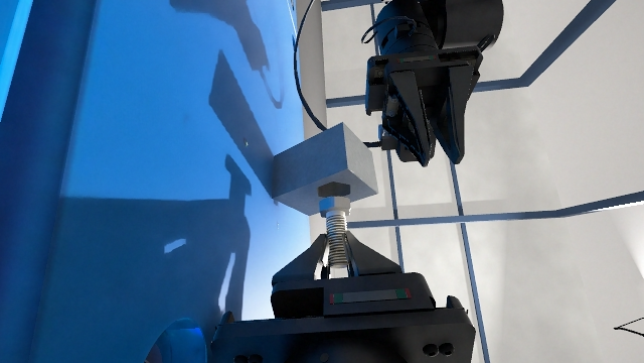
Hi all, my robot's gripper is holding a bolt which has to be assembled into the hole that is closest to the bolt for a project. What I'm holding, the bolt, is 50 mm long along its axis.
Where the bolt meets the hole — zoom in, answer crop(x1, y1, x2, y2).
crop(270, 140, 410, 280)
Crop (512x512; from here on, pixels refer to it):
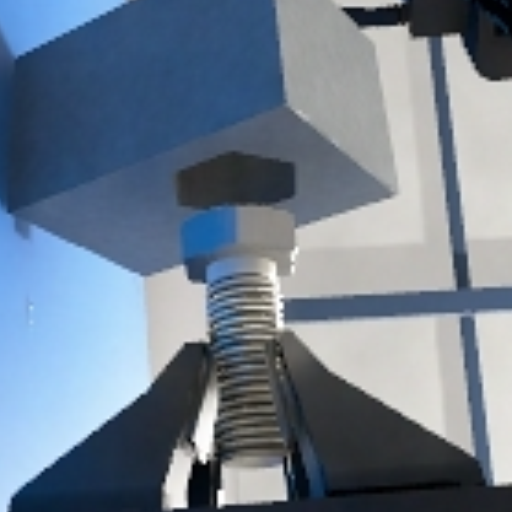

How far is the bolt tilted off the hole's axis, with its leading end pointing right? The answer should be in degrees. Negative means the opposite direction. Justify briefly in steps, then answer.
Leading end at (238, 224)
50 mm back along its center line: (254, 462)
If it were straight, that would be at (256, 460)
The difference has a component of 1.7 px left
At about 5.2 px/mm, that's 1.7 / 5.2 = 0.3 mm
Its rear end leans asin(0.3 / 50) = 0° that way
Answer: 0

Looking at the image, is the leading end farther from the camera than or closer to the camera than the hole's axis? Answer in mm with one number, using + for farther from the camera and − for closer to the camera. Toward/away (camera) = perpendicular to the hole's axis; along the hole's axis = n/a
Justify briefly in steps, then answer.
Leading end at (238, 224), hole at (235, 185)
Gap along the axis ≈ 11.0 mm
Pushed straight in, it lands at (234, 180)
Its miss has a component of 5.3 px closer to the camera
Scale that way ≈ 2.07 px/mm
Offset = 5.3 / 2.07 = 2.6 mm
Answer: -2.6
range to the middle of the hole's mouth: 22.3 cm
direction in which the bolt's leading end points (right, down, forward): [-0.04, -0.88, 0.47]
